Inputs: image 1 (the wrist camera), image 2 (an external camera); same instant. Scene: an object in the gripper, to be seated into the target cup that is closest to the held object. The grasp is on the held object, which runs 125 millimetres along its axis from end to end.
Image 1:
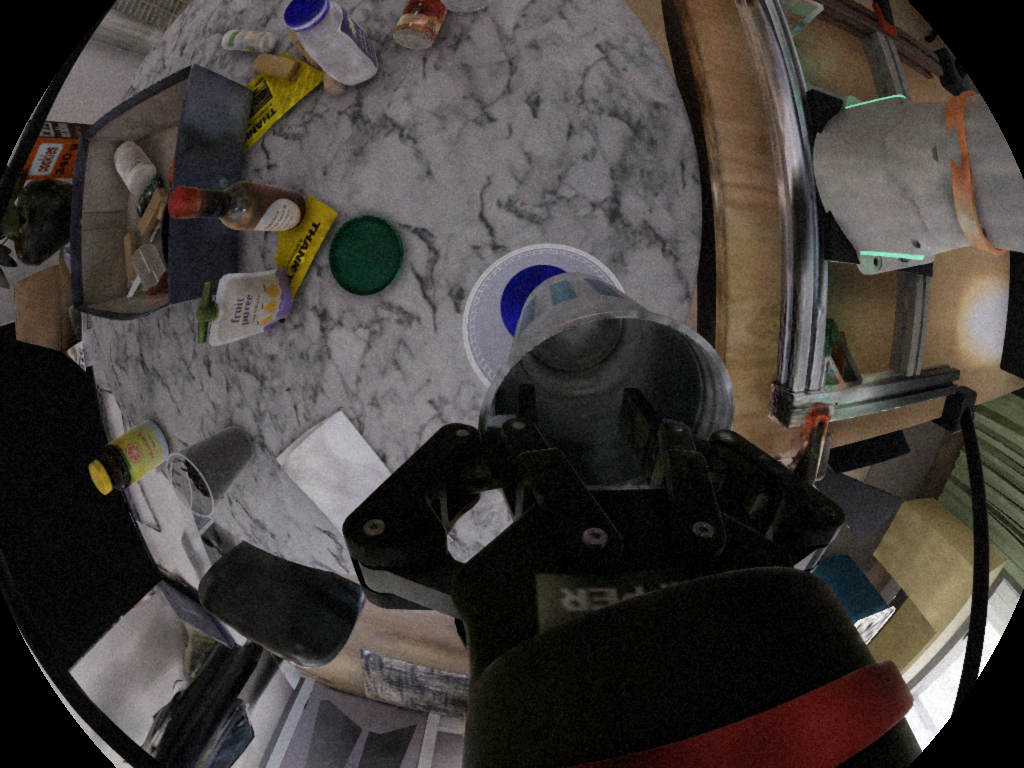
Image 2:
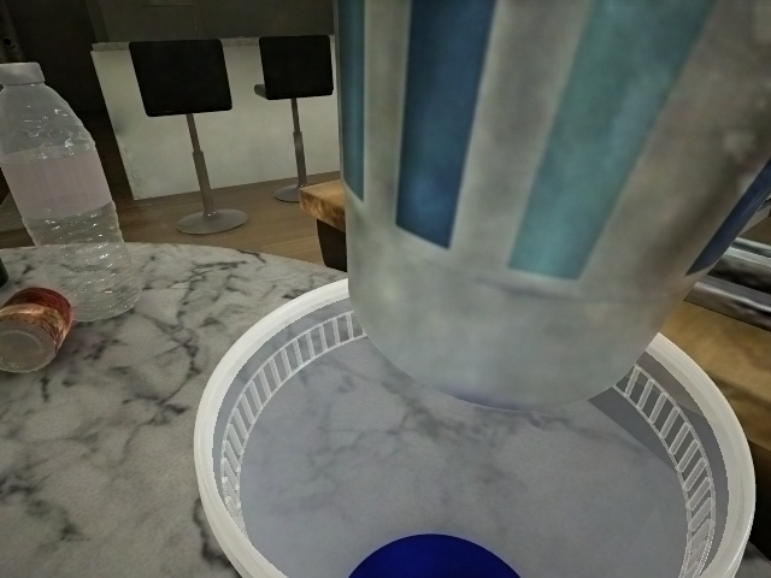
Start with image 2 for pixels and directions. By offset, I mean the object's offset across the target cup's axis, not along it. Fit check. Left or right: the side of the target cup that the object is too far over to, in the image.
Right
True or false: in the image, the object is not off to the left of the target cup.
True
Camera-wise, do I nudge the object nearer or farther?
nearer
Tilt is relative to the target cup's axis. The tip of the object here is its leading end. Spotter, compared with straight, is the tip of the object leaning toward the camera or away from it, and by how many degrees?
Away from the camera, 6.9°
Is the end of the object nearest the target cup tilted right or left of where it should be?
left
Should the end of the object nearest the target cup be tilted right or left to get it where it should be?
right
